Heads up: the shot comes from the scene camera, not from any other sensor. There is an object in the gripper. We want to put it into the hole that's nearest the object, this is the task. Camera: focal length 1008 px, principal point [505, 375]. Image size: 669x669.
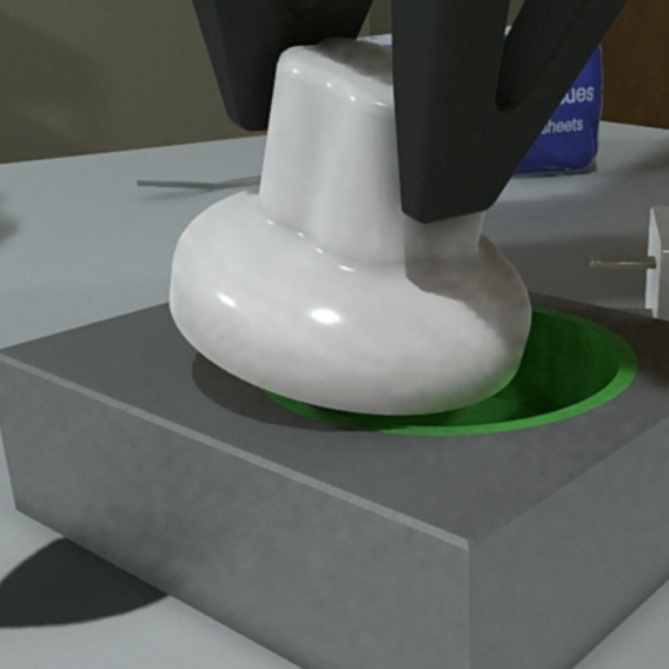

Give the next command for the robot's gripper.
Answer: Tilt the object's upper end 13° left and 10° away from the camera, pivoting on its leading end. Shift the object 13.9 mm right and 3.2 mm away from the camera. Then slide it straight in.
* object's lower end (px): [351, 319]
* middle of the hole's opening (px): [447, 356]
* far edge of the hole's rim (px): [439, 304]
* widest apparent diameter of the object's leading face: 355 px
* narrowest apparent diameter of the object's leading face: 165 px
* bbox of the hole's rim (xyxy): [272, 304, 620, 426]
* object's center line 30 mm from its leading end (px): [390, 118]
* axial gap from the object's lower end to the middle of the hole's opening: 7.3 mm
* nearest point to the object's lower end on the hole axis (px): [446, 310]
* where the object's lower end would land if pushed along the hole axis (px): [354, 367]
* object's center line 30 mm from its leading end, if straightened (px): [339, 104]
